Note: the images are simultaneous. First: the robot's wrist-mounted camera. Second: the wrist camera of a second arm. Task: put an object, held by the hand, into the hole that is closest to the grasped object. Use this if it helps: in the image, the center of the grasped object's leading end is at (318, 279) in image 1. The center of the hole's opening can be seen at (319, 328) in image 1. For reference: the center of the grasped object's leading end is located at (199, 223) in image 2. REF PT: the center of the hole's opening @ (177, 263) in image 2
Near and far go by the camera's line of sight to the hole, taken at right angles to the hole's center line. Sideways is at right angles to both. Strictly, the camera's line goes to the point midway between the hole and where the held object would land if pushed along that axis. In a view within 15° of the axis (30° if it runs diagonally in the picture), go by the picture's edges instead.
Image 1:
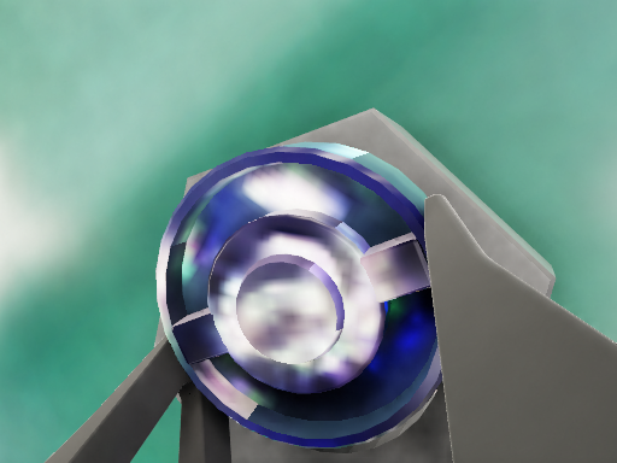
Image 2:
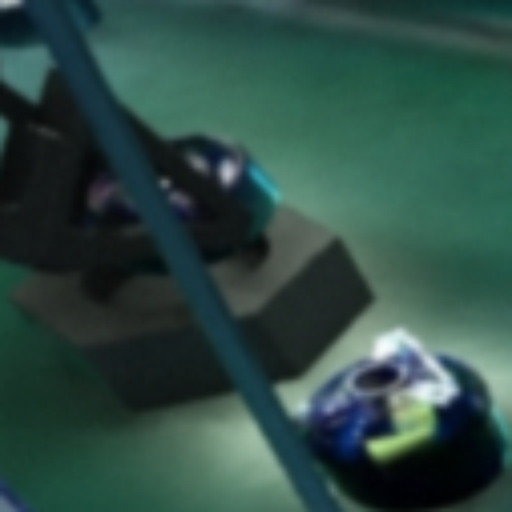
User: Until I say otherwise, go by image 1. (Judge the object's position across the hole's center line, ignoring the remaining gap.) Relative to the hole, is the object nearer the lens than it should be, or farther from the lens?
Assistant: Nearer
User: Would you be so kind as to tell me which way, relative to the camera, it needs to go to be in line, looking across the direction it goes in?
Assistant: Away from the camera
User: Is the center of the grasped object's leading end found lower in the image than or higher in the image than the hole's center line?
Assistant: Higher
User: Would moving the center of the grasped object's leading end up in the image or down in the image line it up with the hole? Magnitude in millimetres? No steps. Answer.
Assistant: Down, 11.3 mm
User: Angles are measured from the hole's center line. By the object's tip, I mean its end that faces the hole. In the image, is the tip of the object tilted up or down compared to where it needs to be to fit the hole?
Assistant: up
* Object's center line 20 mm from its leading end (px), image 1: (290, 309)
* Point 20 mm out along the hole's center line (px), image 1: (288, 345)
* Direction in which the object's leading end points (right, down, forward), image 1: [0.31, -0.21, 0.93]
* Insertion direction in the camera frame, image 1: [0.39, -0.03, 0.92]
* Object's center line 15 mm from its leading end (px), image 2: (169, 193)
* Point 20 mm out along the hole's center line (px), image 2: (146, 220)
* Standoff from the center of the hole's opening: 16.2 mm
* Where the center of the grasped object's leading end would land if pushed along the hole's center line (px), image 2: (222, 258)
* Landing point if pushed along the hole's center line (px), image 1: (341, 272)
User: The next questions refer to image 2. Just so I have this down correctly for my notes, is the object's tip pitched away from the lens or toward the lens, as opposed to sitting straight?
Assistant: Away
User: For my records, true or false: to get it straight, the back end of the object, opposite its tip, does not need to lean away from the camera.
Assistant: False
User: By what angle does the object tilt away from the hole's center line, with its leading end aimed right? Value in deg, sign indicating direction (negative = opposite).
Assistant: 11
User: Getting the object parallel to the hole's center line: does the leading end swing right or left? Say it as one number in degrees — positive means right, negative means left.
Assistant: -11
